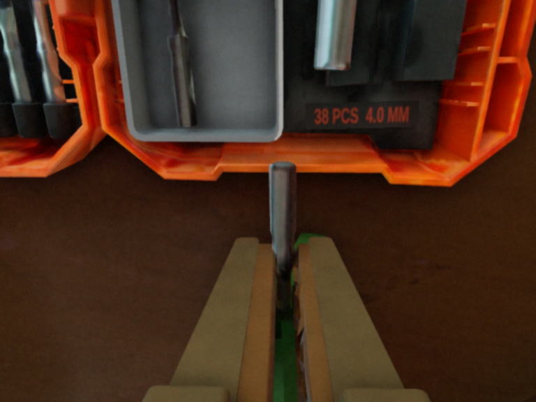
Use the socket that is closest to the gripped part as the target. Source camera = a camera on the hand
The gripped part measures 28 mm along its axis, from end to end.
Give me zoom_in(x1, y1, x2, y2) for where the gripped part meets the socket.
zoom_in(210, 162, 450, 402)
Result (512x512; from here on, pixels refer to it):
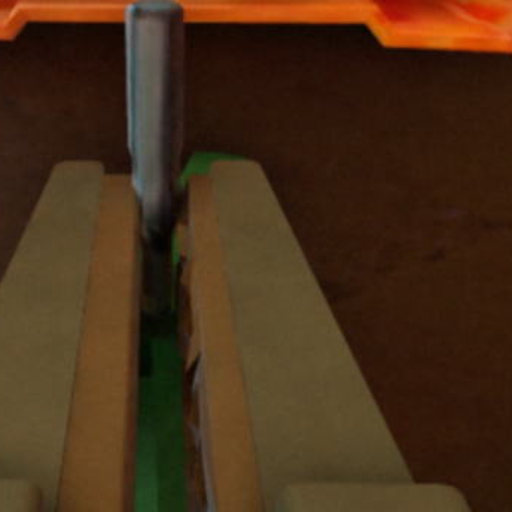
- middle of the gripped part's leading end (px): [157, 310]
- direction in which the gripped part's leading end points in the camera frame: [0.02, 0.94, 0.33]
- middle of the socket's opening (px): [134, 355]

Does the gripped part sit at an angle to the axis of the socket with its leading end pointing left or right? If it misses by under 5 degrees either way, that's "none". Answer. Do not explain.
none
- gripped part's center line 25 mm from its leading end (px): [154, 41]
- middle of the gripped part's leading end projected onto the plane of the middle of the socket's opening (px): [158, 332]

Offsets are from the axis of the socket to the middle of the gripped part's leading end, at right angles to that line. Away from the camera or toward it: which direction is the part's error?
Away from the camera.

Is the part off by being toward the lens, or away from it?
Away from the lens, 3 mm.
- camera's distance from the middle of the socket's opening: 6.6 cm
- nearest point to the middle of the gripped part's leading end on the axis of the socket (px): [133, 332]
